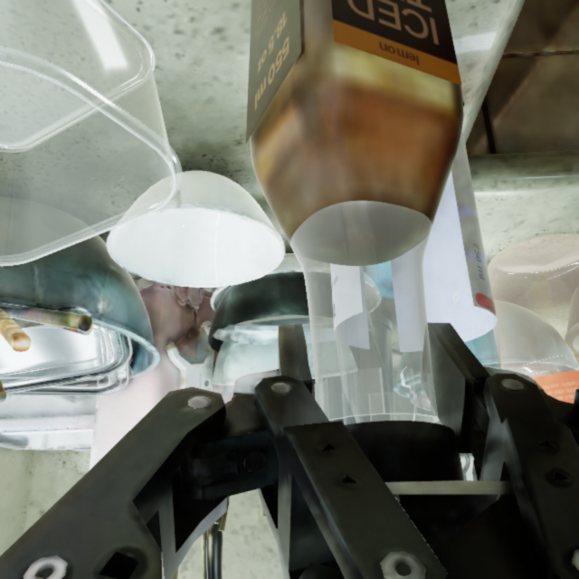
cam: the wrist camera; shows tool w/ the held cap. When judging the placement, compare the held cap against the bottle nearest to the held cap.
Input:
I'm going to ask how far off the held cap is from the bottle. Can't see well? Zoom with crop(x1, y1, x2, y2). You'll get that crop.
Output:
crop(210, 300, 470, 560)
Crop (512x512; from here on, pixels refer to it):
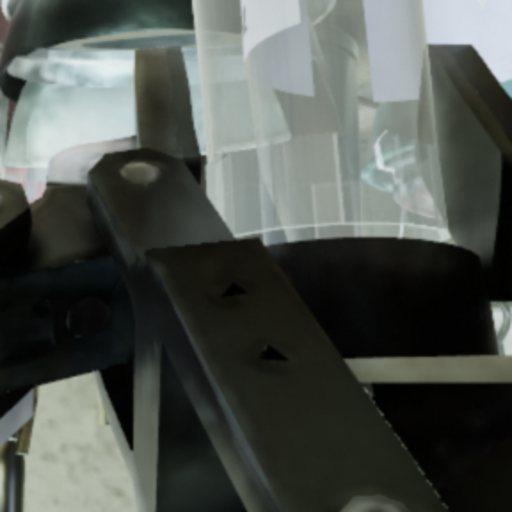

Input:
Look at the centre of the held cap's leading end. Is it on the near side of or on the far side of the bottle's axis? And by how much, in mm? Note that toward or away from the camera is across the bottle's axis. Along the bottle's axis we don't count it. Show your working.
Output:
Leading end at (329, 275), bottle at (329, 242)
Gap along the axis ≈ 5.9 mm
Pushed straight on, it lands at (325, 231)
Its miss has a component of 11.3 px to the near side
Scale that way ≈ 1.05 px/mm
Offset = 11.3 / 1.05 = 10.8 mm
Answer: Near side, 10.8 mm

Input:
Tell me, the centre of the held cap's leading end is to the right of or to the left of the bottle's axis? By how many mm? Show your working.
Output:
Leading end at (329, 275), bottle at (329, 242)
Gap along the axis ≈ 5.9 mm
Pushed straight on, it lands at (325, 231)
Its miss has a component of 2.2 px left
Scale that way ≈ 7.05 px/mm
Offset = 2.2 / 7.05 = 0.3 mm
Answer: Left, 0.3 mm

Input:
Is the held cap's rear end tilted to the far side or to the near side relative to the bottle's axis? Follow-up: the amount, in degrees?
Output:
Near side, 6°

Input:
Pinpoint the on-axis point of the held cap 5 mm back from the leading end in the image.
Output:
(333, 313)

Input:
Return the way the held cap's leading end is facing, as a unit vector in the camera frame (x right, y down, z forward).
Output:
[-0.03, -0.88, 0.47]

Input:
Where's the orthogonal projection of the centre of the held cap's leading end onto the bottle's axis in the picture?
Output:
(332, 284)
